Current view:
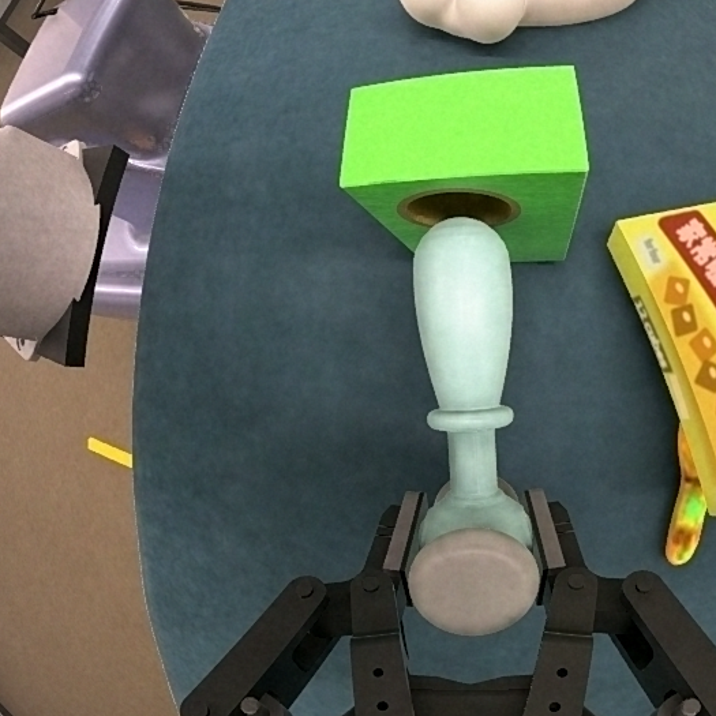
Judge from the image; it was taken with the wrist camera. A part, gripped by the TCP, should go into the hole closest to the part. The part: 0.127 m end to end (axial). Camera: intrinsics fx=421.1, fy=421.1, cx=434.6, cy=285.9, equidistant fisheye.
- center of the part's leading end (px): (458, 219)
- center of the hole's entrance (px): (458, 211)
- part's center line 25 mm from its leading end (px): (462, 291)
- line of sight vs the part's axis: 70°
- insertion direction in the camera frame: [0.02, -0.98, 0.17]
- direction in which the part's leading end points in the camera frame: [-0.05, -0.98, 0.20]
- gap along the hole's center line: 3 mm
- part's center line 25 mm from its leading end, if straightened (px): (457, 291)
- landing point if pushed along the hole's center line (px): (458, 211)
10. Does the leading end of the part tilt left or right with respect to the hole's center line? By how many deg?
4° left
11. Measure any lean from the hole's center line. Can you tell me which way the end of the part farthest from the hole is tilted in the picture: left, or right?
Right
